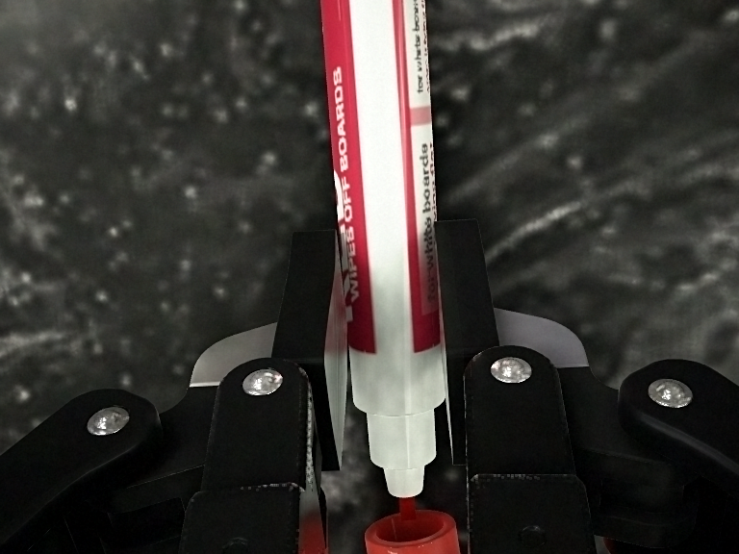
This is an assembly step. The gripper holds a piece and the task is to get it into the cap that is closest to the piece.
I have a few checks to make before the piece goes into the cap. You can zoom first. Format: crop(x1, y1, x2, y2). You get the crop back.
crop(260, 344, 470, 554)
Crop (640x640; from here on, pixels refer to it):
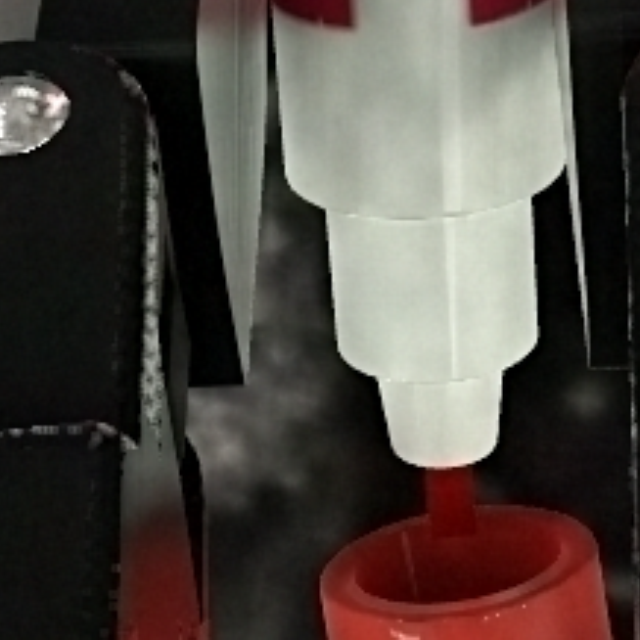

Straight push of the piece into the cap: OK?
Not yet. Swing the piece's rear end 5 degrees to the left and 7 degrees away from the viewer, pivoting on its leading end. Then guide it straight in.

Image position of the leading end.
(451, 526)

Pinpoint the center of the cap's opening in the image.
(457, 558)

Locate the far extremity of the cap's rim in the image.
(450, 520)

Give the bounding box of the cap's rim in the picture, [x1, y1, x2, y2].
[353, 517, 560, 603]

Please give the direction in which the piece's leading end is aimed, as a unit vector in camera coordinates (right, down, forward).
[0.07, 0.97, 0.22]

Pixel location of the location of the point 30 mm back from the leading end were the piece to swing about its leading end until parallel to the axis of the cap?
(375, 51)

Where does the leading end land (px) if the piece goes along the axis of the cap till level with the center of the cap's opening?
(455, 548)

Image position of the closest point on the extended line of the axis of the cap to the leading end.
(453, 535)
